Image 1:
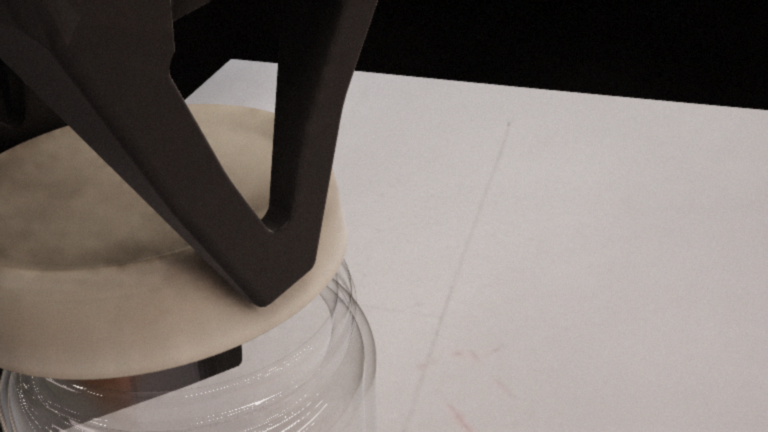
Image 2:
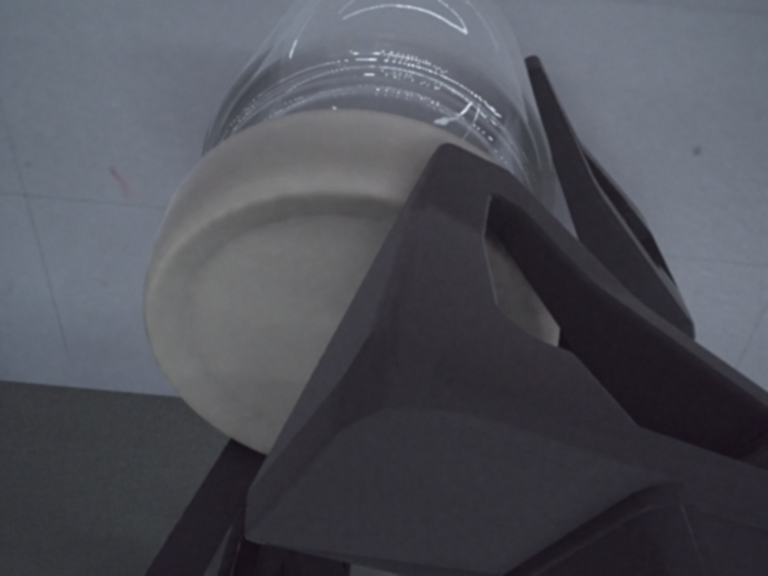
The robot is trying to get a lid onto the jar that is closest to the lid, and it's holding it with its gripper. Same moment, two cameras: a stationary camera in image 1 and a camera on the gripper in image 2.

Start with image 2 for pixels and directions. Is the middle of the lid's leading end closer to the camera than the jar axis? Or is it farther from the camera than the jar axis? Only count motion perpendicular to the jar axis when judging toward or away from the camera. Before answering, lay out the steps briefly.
Image 2: leading end at (357, 290), jar at (367, 251)
Image 1: leading end at (155, 255), jar at (183, 284)
Let g be the gap along the axis, d the offset away from image 2's camera, and s the offset to the right in image 2
s ≈ -0.8 mm
In image 2 it looks 8.7 mm out along the axis: 0.55 g + 0.84 d = 8.7
In image 1 it looks 7.1 mm out along the axis: 0.83 g + 0.32 d - 0.46 s = 7.1
Solving: g = 5.5 mm, d = 6.8 mm
Answer: Farther

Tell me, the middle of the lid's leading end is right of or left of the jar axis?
Left

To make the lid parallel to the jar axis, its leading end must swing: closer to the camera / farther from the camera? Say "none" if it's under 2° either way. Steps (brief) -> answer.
If it were straight, the lid would be seen about 37° from end-on
It's seen about 42° from end-on
Its tail end leans 42 - 37 = 5° farther from the camera, so its leading end points closer to the camera
Answer: Farther

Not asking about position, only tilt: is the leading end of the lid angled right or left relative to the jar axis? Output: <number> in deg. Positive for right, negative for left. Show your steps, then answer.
Leading end at (357, 290)
10 mm back along its center line: (351, 323)
If it were straight, that would be at (352, 319)
The difference has a component of 0.1 px left
At about 4.95 px/mm, that's 0.1 / 4.95 = 0.0 mm
Its tail end leans asin(0.0 / 10) = 0° that way
Answer: 0
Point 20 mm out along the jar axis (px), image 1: (172, 205)
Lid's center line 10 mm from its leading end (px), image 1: (145, 215)
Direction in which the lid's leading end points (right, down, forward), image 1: [0.08, 0.87, 0.48]
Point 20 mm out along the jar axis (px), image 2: (358, 308)
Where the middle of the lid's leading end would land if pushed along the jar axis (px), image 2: (359, 276)
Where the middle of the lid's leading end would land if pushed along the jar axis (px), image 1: (158, 277)

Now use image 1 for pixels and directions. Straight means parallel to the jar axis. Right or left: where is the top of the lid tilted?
left

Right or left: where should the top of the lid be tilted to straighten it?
right
